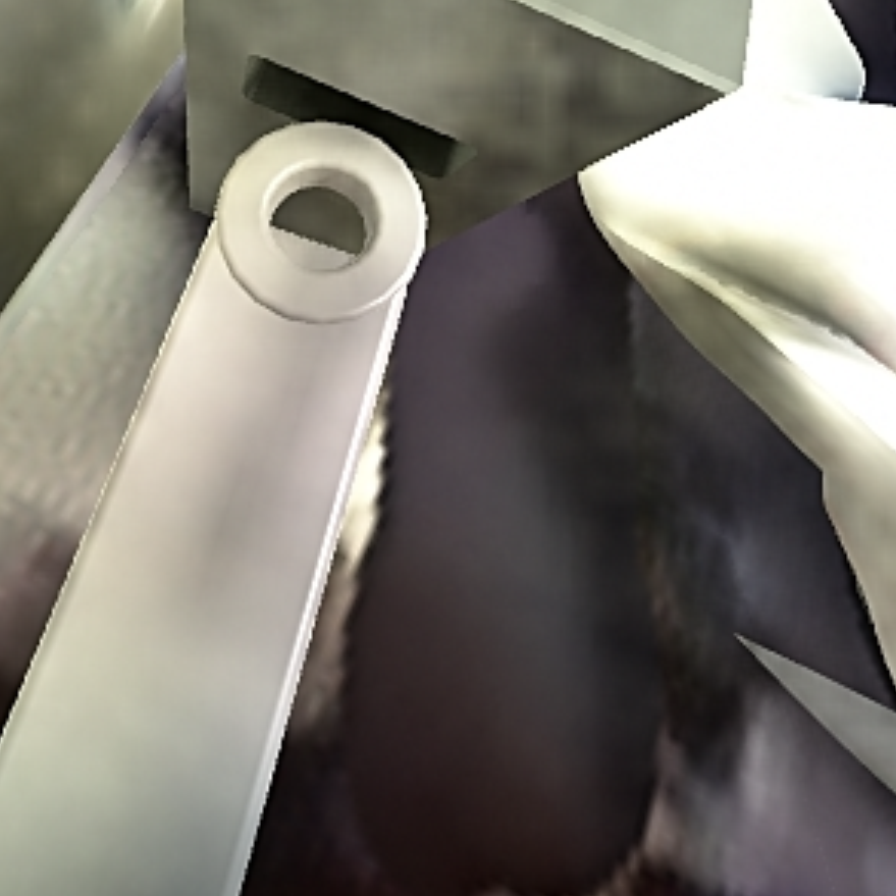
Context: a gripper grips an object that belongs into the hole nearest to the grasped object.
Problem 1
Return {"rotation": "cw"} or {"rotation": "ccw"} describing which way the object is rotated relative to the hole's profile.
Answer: {"rotation": "ccw"}
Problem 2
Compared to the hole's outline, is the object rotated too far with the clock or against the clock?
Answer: against
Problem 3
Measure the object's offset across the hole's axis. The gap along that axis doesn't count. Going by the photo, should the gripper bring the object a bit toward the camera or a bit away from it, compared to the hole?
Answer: A bit toward the camera, 2.2 mm.
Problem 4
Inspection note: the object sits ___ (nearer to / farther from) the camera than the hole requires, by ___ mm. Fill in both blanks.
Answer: Farther from, 2.2 mm
